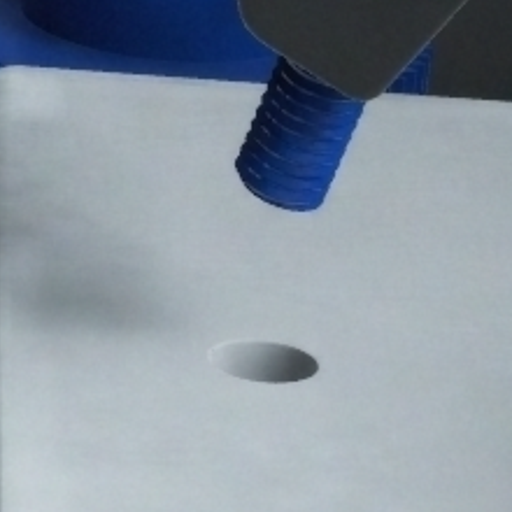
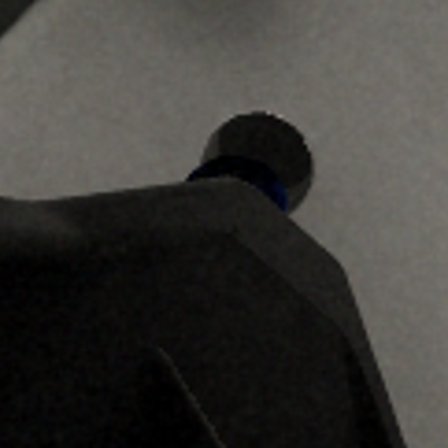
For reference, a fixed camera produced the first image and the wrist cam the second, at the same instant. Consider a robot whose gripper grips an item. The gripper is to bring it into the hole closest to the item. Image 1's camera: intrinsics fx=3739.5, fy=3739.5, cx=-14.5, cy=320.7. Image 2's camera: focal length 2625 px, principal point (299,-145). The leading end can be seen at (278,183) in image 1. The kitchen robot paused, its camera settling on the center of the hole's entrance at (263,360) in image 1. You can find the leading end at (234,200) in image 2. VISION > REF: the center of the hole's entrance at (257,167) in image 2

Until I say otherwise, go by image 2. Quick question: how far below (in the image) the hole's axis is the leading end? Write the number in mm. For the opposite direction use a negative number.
-0.3
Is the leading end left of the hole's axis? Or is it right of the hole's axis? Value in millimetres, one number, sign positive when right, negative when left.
-0.3
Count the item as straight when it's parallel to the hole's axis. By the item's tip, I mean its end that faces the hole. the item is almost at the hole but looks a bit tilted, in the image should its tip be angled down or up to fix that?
its tip should be angled down.
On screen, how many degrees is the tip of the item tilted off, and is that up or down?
18°, up
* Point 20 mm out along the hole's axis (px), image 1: (289,136)
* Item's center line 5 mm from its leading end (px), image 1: (299,134)
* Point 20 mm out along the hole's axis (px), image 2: (233,214)
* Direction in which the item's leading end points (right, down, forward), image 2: [0.06, -0.36, 0.93]
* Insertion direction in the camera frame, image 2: [0.07, -0.06, 1.00]
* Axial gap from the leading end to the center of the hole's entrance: 15.8 mm
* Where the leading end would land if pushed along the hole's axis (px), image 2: (252,163)
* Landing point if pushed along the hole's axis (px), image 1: (258,359)
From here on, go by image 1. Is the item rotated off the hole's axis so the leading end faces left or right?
Left
